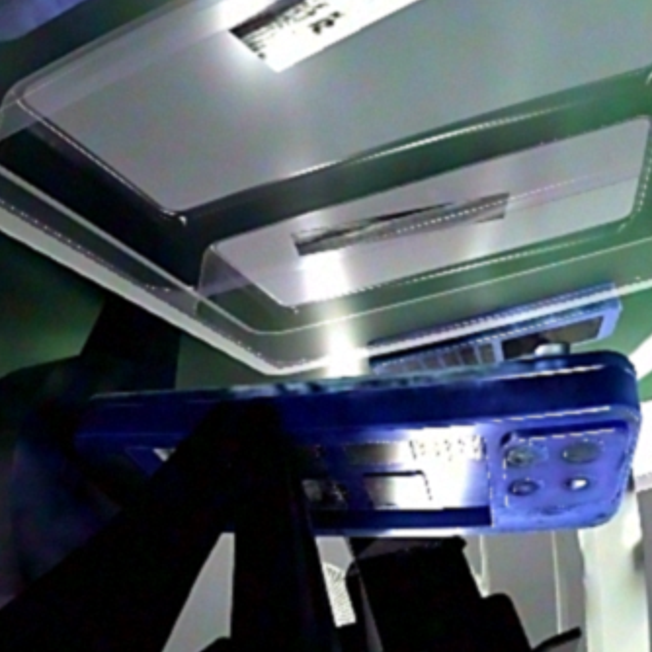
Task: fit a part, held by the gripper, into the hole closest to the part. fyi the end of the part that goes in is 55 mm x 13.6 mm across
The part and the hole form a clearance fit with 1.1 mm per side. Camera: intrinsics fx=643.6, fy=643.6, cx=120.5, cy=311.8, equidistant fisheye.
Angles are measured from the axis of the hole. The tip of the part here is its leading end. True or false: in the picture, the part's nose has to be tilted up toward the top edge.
False
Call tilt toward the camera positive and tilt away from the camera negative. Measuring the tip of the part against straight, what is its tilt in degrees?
-2°
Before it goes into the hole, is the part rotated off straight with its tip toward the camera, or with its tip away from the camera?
It's rotated with its tip away from the camera.
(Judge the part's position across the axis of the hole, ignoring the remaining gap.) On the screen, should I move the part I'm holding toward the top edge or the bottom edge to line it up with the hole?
bottom
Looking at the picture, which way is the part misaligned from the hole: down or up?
Up
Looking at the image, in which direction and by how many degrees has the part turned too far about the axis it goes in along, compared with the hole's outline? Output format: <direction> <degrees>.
counterclockwise 2
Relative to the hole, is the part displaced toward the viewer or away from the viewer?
Toward the viewer
